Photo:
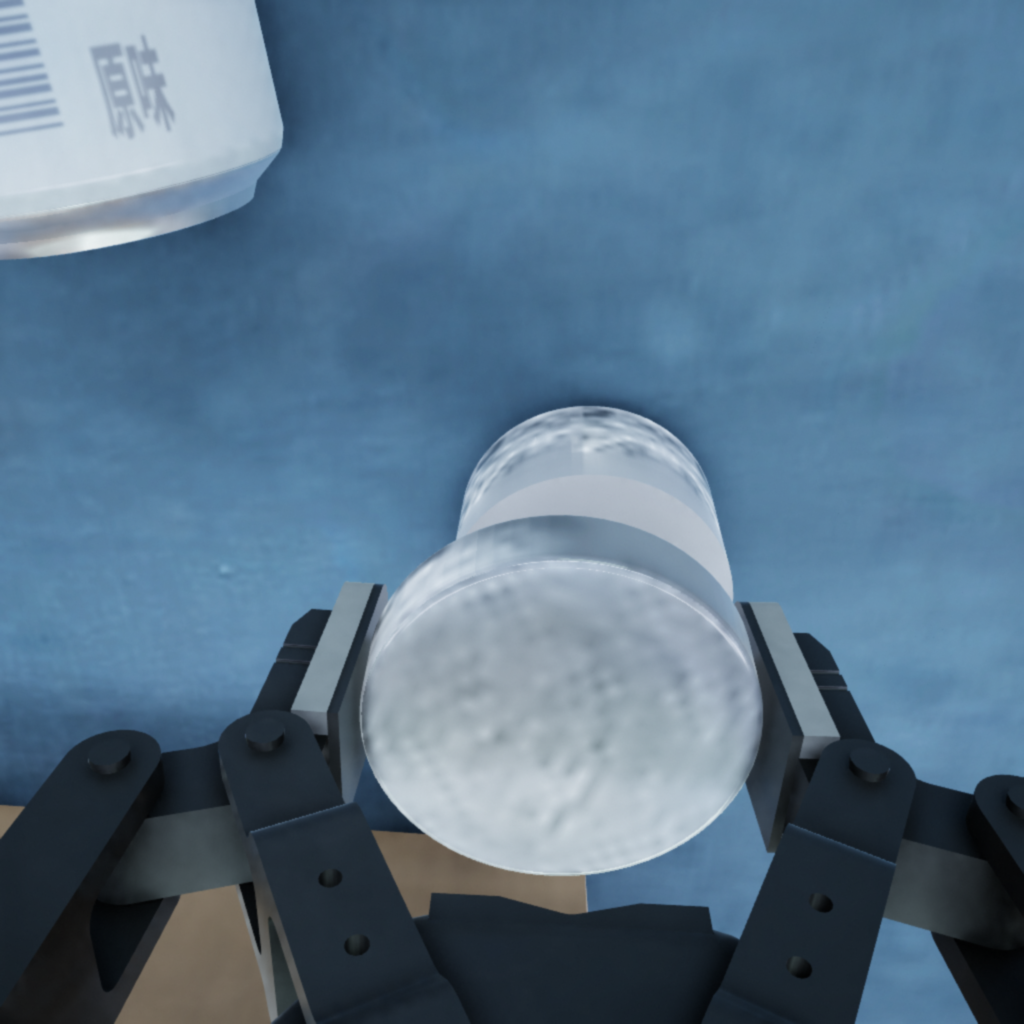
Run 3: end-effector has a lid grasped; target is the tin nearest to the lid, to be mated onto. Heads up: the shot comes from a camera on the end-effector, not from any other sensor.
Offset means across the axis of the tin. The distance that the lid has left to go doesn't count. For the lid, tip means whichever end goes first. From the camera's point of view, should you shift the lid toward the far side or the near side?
The far side
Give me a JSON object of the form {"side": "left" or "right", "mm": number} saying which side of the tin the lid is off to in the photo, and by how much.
{"side": "left", "mm": 5}
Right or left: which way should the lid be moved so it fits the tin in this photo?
right
